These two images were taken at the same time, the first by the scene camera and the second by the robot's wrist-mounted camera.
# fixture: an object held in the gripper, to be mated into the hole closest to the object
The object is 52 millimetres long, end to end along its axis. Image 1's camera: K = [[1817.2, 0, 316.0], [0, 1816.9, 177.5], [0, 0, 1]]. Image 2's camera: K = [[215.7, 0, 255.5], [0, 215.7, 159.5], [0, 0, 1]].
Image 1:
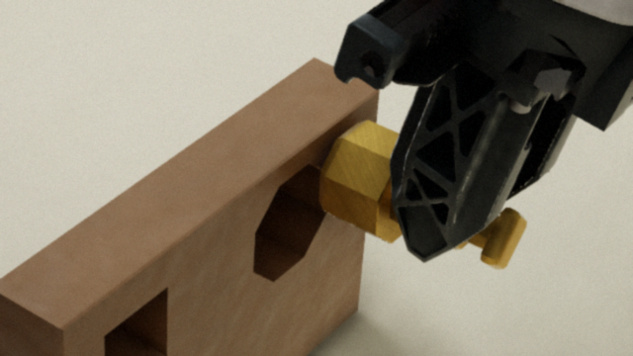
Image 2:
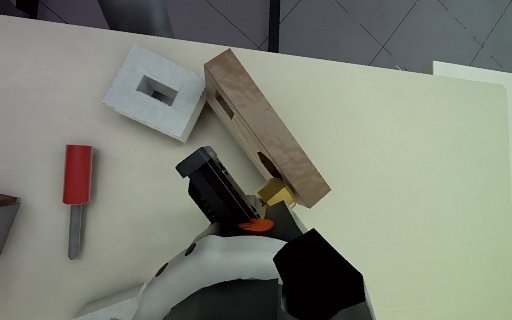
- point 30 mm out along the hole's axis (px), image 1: (387, 272)
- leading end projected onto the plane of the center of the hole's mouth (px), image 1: (337, 162)
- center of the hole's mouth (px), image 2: (270, 167)
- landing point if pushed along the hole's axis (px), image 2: (287, 187)
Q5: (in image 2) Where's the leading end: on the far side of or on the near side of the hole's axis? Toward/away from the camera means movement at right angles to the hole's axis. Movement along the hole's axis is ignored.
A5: near side
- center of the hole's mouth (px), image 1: (292, 222)
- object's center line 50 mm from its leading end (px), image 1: (507, 240)
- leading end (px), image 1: (344, 165)
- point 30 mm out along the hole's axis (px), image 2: (240, 191)
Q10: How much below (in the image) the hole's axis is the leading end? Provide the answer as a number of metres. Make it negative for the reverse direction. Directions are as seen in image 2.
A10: 0.0203
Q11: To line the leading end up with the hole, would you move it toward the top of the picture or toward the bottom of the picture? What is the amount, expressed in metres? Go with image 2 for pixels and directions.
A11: up, 0.0203 m
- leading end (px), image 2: (285, 189)
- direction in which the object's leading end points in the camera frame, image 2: [0.78, -0.60, 0.21]
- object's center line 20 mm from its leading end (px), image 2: (265, 205)
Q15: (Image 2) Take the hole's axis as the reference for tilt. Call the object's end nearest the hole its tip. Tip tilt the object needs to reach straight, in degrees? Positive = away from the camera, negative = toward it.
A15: -2°
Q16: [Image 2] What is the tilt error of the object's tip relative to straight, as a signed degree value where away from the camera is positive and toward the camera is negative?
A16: +2°
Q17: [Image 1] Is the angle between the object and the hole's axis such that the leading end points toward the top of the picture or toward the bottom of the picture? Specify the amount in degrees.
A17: down, 1°
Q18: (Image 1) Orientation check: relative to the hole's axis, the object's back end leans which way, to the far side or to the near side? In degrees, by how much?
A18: near side, 1°
